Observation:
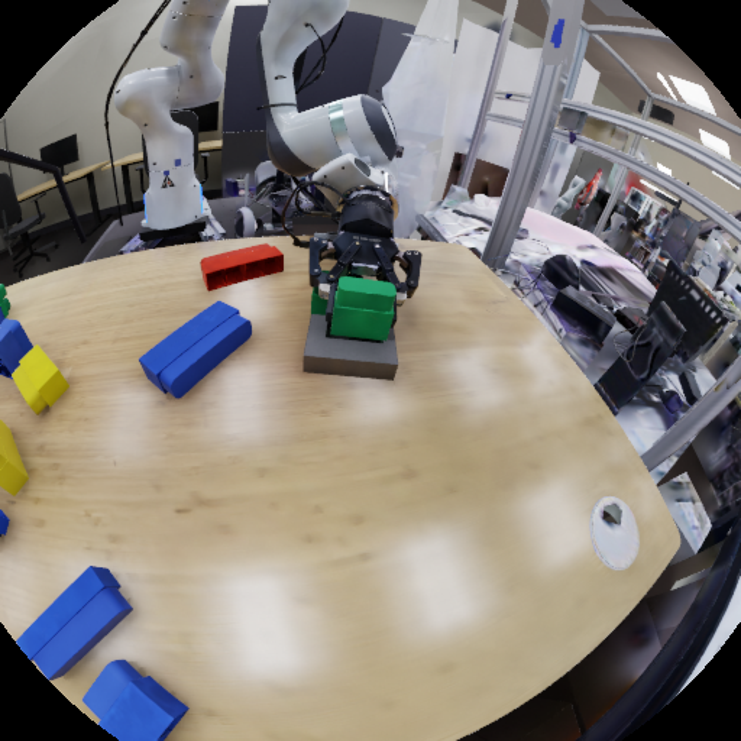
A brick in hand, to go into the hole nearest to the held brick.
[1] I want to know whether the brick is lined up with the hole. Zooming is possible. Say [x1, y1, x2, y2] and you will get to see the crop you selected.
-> [270, 240, 420, 390]
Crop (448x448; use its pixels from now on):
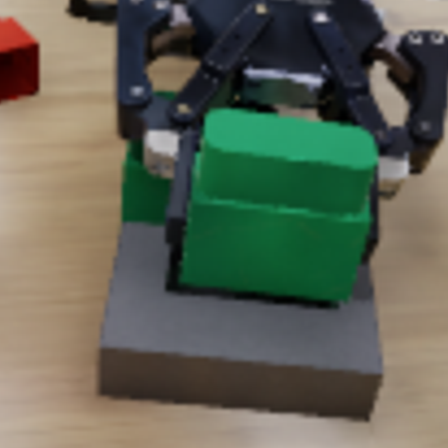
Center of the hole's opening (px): (253, 273)
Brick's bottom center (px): (265, 266)
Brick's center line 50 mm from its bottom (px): (287, 156)
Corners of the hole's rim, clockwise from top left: (171, 238), (334, 255), (339, 310), (164, 292)
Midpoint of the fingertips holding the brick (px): (271, 252)
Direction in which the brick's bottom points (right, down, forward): [-0.17, 0.68, 0.71]
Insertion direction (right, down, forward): [-0.16, 0.68, 0.71]
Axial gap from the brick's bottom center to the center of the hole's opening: 3 mm
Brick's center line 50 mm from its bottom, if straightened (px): (285, 156)
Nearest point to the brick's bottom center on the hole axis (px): (254, 266)
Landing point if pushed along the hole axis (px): (264, 273)
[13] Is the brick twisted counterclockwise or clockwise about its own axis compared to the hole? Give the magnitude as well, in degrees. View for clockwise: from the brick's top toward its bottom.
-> Counterclockwise, 0.3°
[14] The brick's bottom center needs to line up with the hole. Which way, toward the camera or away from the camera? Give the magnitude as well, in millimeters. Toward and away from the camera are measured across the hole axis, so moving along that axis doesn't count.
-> Can't tell exactly from this view: somewhere between 11 mm toward and 1 mm away. A closer look or another angle would help.
